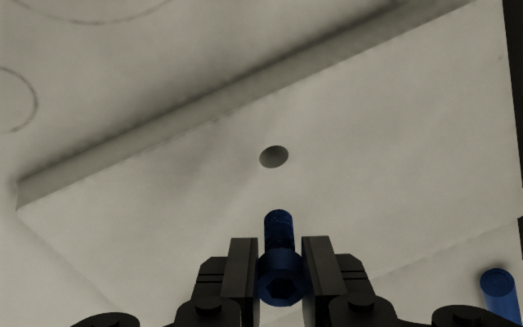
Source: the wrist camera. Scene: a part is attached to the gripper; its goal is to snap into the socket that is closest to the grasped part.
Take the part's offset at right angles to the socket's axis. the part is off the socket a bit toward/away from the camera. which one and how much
away, 4.1 mm

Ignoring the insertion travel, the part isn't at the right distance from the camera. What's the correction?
Bring it closer to the camera.
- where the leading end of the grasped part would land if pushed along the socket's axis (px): (262, 171)
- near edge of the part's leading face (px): (274, 208)

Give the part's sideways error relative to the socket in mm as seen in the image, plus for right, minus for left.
-4.7 mm

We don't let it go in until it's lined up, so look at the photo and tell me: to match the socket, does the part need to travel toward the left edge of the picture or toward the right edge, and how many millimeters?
Toward the right edge, 4.7 mm
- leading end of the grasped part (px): (278, 219)
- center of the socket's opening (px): (273, 157)

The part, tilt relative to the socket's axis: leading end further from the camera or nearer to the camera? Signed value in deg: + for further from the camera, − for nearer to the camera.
15
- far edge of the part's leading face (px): (281, 231)
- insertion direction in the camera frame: [-0.22, -0.66, 0.72]
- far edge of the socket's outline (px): (277, 167)
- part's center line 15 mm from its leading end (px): (279, 253)
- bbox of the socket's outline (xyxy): [259, 145, 288, 168]
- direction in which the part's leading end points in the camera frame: [0.00, -0.51, 0.86]
